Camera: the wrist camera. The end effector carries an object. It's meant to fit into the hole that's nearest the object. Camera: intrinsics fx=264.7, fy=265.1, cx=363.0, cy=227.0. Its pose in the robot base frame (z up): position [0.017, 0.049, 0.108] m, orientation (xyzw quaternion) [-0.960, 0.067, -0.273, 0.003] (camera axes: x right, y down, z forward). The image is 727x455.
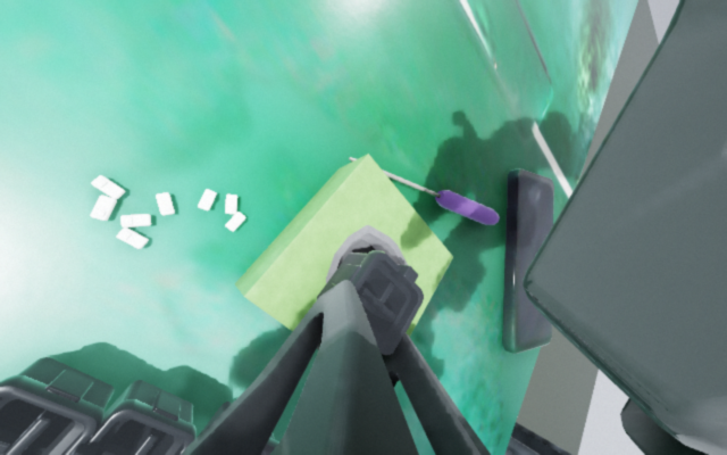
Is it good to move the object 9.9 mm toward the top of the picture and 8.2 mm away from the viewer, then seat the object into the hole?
Yes. It's already straight, so go ahead.
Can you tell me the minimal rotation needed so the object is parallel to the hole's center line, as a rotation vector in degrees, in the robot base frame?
[0, 0, 0]
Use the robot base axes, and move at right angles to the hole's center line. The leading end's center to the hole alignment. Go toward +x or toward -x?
+x
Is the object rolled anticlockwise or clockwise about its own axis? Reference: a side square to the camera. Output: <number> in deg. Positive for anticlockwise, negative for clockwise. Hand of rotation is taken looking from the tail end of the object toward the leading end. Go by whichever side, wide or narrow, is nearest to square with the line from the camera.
-20
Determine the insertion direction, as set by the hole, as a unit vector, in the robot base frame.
[0.00, 0.00, -1.00]
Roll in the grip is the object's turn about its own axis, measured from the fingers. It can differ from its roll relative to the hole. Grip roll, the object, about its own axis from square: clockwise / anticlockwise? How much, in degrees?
anticlockwise, 1°
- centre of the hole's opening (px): [371, 274]
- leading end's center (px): [354, 293]
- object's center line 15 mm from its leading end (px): [373, 299]
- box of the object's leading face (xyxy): [313, 249, 388, 336]
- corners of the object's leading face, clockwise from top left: [350, 249], [388, 286], [358, 336], [313, 300]
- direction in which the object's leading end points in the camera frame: [-0.52, 0.05, 0.85]
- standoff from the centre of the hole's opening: 2.3 mm
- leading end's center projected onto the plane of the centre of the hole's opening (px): [351, 292]
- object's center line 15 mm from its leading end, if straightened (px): [373, 299]
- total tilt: 0°
